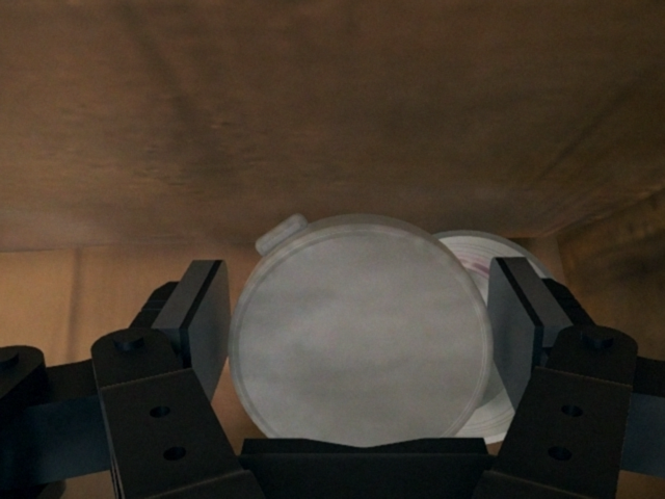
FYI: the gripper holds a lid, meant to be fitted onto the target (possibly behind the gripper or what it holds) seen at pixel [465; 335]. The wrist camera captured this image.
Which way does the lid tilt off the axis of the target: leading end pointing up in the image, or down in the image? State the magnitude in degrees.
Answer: up, 23°

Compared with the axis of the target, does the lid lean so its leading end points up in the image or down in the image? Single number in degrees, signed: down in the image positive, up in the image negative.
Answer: -23

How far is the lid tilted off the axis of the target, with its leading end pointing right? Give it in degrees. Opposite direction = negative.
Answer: -1

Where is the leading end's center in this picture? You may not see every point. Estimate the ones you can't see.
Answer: (359, 334)

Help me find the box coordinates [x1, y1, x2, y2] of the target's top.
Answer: [358, 229, 574, 445]

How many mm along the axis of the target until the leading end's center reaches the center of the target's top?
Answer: Unclear when looking along the axis: roughly 8 to 26 mm. A side view would settle it.

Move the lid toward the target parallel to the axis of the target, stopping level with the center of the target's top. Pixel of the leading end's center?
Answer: (359, 336)
